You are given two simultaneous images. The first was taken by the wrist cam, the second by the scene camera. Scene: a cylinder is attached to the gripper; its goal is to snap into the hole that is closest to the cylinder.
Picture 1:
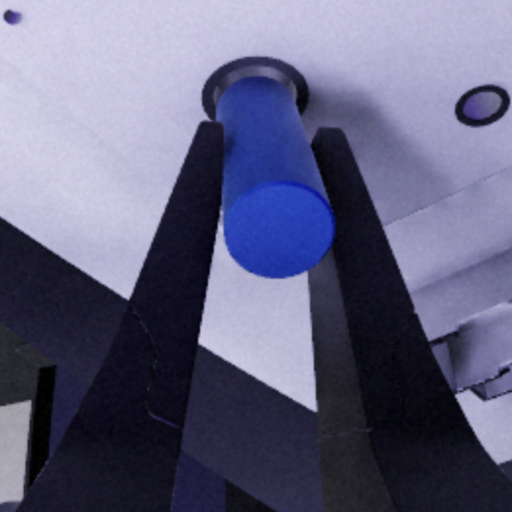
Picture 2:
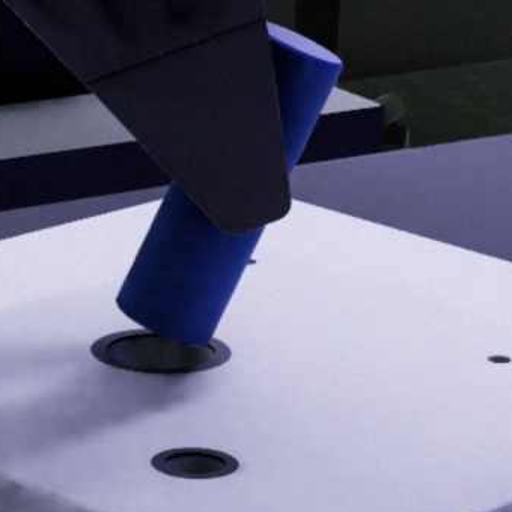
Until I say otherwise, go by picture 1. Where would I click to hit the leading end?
(256, 113)

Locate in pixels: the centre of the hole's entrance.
(255, 97)

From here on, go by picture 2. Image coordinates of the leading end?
(161, 323)

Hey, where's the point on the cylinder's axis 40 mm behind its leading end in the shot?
(271, 94)

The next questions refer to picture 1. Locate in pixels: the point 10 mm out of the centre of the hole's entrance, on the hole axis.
(257, 132)

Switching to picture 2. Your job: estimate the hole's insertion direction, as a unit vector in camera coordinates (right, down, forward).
[-0.04, 0.96, 0.28]

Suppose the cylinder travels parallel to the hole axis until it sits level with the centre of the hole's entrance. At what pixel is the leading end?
(160, 350)

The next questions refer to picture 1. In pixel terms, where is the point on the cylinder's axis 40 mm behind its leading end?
(274, 204)

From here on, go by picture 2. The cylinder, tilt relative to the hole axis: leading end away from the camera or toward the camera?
Toward

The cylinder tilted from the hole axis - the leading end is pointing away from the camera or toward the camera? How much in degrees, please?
Toward, 3°

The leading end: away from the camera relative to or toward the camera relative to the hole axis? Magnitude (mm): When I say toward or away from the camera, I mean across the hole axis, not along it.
0.0 mm

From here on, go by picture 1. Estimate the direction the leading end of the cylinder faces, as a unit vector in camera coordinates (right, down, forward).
[-0.09, -0.40, 0.91]

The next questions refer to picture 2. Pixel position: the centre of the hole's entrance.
(160, 350)

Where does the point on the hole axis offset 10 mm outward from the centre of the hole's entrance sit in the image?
(163, 289)

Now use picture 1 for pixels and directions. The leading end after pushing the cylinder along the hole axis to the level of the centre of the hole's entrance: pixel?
(255, 98)

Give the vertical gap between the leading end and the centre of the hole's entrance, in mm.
4.5 mm

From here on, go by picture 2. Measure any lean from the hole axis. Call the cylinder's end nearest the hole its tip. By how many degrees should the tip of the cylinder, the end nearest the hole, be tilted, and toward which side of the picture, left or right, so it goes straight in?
23° to the right

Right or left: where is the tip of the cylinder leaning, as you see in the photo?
left

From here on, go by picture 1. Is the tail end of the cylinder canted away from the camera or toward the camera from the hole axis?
Toward

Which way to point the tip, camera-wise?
Toward the camera.
